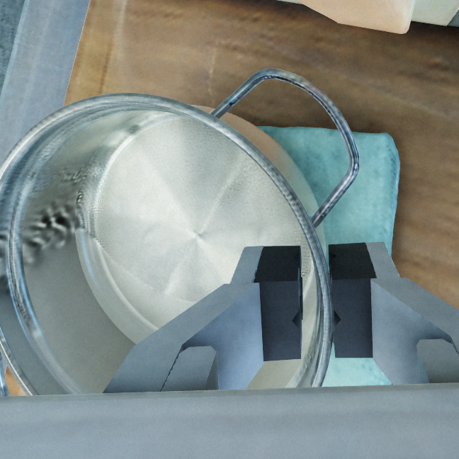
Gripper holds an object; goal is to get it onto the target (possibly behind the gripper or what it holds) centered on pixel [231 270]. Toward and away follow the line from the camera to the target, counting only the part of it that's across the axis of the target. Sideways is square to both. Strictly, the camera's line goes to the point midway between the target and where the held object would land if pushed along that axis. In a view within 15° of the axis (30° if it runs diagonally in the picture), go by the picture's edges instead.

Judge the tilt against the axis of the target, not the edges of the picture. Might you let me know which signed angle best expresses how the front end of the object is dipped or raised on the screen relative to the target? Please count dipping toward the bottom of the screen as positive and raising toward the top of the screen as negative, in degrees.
-7°

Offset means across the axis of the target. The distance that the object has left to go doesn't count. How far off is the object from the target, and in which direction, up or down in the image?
17.0 mm up
